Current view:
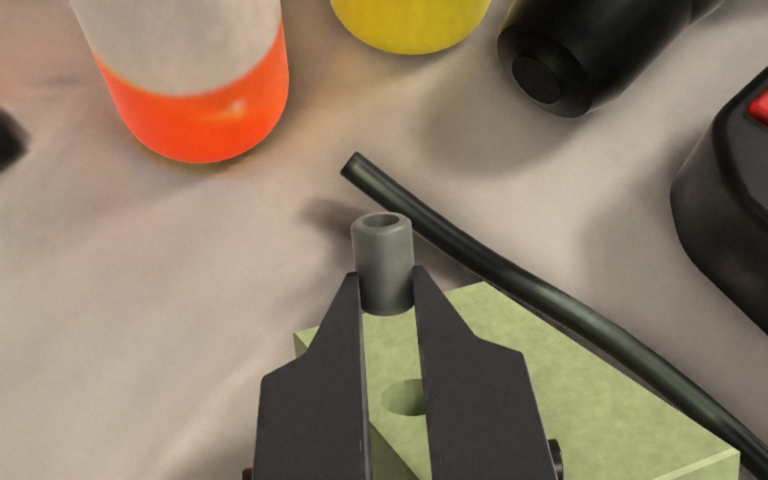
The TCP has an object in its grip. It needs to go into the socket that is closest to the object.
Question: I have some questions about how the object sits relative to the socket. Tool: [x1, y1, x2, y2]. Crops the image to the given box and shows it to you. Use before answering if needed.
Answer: [250, 190, 540, 480]
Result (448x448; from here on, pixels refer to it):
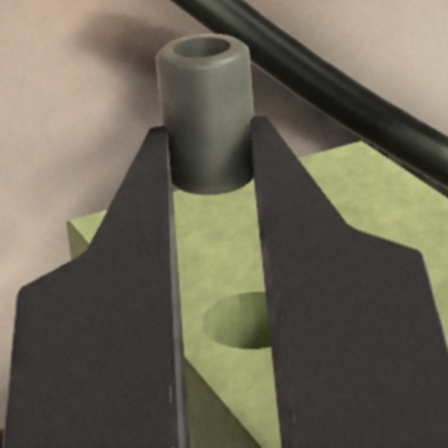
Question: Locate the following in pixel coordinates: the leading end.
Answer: (213, 177)
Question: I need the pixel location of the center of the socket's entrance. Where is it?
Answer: (255, 319)
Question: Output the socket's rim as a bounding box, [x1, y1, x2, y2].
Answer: [201, 291, 309, 349]
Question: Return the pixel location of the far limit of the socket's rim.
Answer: (252, 291)
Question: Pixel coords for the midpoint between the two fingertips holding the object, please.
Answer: (208, 130)
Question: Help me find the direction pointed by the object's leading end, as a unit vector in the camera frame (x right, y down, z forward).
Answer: [0.08, 0.93, 0.35]
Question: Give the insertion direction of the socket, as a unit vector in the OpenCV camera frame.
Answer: [0.08, 0.93, 0.36]
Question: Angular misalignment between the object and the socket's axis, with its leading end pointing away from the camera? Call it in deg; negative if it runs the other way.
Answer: -1
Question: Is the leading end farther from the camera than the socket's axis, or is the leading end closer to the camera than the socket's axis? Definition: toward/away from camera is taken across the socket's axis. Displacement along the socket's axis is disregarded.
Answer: Closer
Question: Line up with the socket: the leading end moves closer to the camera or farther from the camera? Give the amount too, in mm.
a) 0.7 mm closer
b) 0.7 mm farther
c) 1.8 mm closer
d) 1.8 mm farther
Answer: d
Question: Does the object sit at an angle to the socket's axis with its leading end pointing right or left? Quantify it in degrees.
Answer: 0°
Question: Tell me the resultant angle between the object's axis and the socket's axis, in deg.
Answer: 1°
